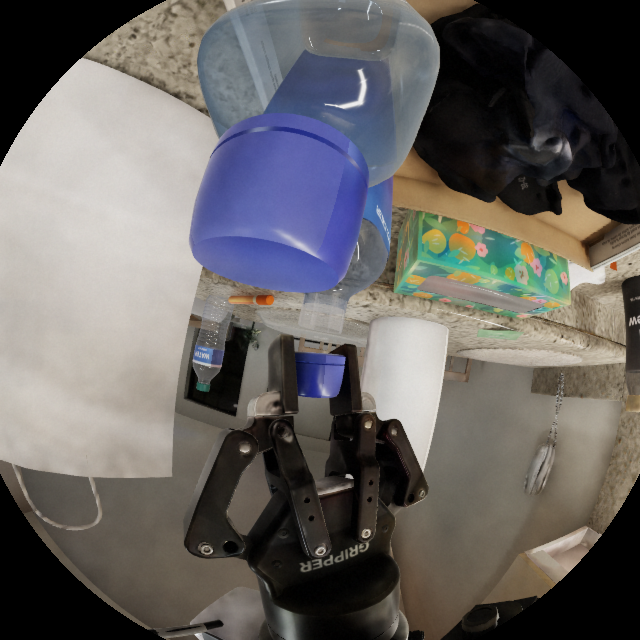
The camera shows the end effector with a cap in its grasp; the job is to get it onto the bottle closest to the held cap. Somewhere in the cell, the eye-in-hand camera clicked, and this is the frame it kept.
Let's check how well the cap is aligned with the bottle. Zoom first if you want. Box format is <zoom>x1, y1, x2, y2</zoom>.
<zoom>260, 290, 370, 400</zoom>
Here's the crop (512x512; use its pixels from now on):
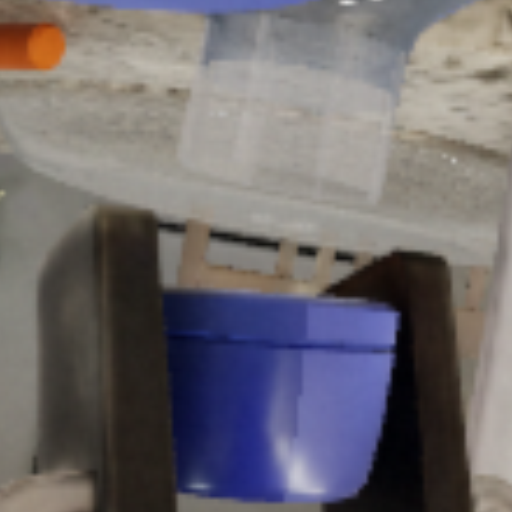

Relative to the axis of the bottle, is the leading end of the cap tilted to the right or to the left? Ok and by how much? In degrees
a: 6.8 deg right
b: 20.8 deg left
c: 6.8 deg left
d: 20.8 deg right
c

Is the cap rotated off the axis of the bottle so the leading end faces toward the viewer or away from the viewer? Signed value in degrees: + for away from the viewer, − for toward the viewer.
0.7

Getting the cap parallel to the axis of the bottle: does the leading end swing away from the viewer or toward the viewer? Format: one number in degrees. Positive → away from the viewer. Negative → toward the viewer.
-0.7

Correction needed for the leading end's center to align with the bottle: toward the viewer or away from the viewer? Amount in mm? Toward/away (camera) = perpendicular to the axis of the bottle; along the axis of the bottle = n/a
Hard to tell from this view: somewhere between 1.0 mm toward and 19.0 mm away. A closer look or another angle would help.

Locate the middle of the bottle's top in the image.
(280, 180)

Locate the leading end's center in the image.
(258, 295)

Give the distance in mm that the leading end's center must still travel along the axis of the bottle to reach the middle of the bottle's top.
14.2 mm

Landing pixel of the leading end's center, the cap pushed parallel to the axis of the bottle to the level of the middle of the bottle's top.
(282, 172)

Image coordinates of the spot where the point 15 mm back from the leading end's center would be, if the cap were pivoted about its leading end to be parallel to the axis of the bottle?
(233, 425)
